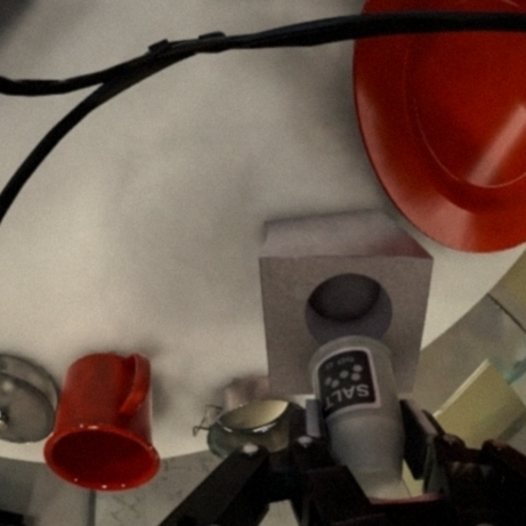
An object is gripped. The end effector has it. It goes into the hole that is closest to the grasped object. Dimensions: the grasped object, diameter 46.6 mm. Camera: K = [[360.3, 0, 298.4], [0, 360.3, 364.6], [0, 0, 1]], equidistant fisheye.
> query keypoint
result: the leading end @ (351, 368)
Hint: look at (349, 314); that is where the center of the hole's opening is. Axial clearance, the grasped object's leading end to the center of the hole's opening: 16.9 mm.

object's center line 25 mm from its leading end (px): (357, 403)
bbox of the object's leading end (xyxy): [308, 333, 394, 397]
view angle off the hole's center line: 27.2 degrees
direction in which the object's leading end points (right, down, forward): [-0.01, -0.67, 0.74]
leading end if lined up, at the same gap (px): (352, 330)
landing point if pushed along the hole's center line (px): (348, 351)
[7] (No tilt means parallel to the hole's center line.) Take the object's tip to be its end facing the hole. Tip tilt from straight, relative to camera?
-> 7.9° toward the camera.
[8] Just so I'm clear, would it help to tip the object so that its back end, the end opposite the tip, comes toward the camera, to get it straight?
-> Yes
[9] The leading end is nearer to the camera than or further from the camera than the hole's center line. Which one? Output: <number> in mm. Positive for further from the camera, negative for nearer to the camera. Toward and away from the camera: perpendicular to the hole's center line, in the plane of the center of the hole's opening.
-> 22.7
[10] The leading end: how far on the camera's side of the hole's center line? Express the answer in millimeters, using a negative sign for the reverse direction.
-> -22.7
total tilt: 7.9 degrees
